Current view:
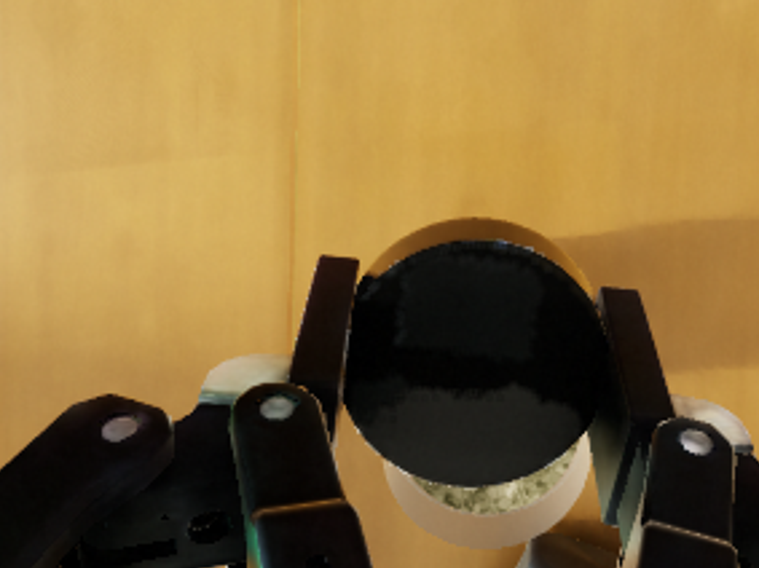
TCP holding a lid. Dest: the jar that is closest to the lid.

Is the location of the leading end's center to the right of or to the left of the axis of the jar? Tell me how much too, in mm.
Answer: left, 3.1 mm
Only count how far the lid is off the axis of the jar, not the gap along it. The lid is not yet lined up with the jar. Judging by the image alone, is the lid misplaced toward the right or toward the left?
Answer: Toward the left
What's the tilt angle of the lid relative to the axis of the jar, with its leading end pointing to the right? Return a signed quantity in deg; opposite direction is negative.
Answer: -2
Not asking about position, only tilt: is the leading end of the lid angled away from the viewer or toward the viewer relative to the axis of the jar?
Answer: toward
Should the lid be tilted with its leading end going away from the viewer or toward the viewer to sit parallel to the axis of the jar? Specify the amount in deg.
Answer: away, 8°
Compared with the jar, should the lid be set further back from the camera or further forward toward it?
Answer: Further back
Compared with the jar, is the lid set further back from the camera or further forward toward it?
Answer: Further forward
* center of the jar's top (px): [487, 426]
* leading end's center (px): [473, 337]
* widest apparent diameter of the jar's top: 186 px
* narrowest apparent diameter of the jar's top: 175 px
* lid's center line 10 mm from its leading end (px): [474, 363]
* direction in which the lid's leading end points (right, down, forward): [-0.08, -0.26, 0.96]
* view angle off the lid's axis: 25°
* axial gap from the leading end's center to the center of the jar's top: 19.6 mm
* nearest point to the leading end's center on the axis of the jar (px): [487, 468]
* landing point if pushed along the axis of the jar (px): [475, 308]
